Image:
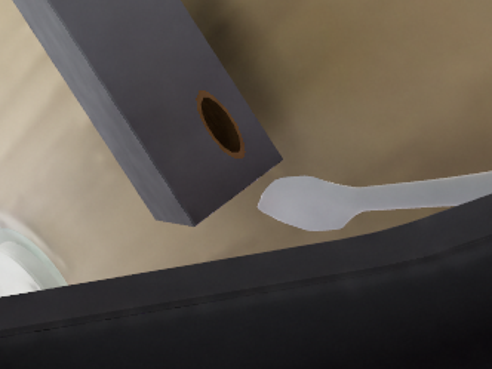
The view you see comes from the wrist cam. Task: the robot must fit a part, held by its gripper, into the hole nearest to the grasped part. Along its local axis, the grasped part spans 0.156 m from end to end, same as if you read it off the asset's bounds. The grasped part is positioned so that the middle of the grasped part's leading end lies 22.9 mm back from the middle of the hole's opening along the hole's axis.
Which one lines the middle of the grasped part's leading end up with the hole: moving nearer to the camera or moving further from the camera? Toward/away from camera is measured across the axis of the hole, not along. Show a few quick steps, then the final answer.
Leading end at (258, 207), hole at (220, 125)
Gap along the axis ≈ 22.9 mm
Pushed straight in, it lands at (206, 202)
Its miss has a component of 14.8 px nearer to the camera
Scale that way ≈ 6.65 px/mm
Offset = 14.8 / 6.65 = 2.2 mm
Final answer: Further
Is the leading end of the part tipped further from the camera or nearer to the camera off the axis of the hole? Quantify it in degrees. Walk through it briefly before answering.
Leading end at (258, 207)
30 mm back along its center line: (414, 193)
If it were straight, that would be at (357, 217)
The difference has a component of 61.1 px further from the camera
At about 9.17 px/mm, that's 61.1 / 9.17 = 6.7 mm
Its back end leans asin(6.7 / 30) = 13° that way, so its leading end points nearer to the camera
Final answer: Nearer, 13°
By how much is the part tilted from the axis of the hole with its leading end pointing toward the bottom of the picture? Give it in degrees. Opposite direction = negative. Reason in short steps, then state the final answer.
Leading end at (258, 207)
30 mm back along its center line: (414, 193)
If it were straight, that would be at (357, 217)
The difference has a component of 20.9 px toward the top of the picture
At about 10.36 px/mm, that's 20.9 / 10.36 = 2.0 mm
Its back end leans asin(2.0 / 30) = 4° that way, so its leading end points toward the bottom of the picture
Final answer: 4
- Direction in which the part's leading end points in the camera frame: [-0.53, 0.24, 0.81]
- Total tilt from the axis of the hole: 13°
